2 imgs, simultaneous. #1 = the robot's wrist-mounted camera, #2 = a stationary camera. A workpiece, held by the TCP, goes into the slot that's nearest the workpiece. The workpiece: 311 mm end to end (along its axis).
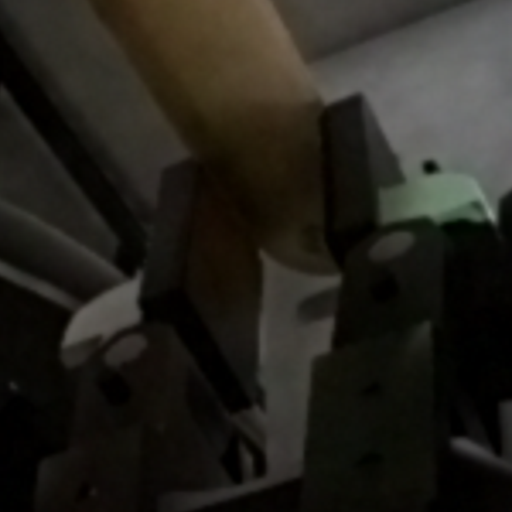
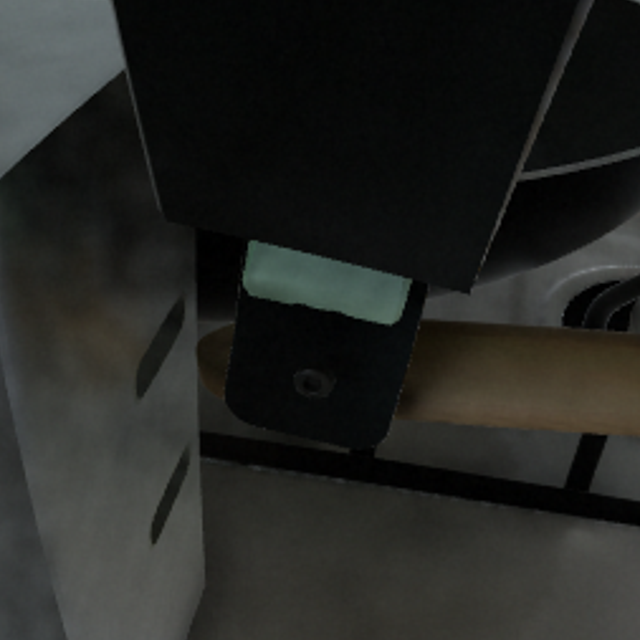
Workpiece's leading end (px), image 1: (337, 261)
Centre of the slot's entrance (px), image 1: (356, 292)
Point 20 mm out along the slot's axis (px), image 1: (307, 201)
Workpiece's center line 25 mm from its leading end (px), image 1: (274, 160)
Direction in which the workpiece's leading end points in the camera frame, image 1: [0.38, 0.57, 0.73]
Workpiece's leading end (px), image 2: (201, 357)
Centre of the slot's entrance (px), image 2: (161, 345)
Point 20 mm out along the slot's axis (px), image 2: (289, 368)
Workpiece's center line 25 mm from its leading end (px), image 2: (362, 363)
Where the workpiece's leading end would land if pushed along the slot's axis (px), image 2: (163, 350)
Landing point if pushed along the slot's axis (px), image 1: (351, 288)
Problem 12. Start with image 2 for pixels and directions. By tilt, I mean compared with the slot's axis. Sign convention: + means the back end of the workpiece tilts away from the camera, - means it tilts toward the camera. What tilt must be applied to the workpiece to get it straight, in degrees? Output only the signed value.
+7
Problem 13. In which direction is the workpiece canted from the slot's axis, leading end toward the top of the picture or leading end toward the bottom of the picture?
Down
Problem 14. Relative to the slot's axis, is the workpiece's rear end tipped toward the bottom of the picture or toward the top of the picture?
Up
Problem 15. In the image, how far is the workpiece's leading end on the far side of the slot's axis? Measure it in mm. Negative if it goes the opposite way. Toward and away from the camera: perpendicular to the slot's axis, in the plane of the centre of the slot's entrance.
2
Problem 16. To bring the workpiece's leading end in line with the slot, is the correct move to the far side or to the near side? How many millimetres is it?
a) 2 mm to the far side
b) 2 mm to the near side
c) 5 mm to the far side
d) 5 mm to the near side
b
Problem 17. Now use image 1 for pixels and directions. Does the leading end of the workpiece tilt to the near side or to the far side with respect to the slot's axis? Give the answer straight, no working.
Far side
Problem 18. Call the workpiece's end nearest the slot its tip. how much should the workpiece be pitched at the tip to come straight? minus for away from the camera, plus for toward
+10°
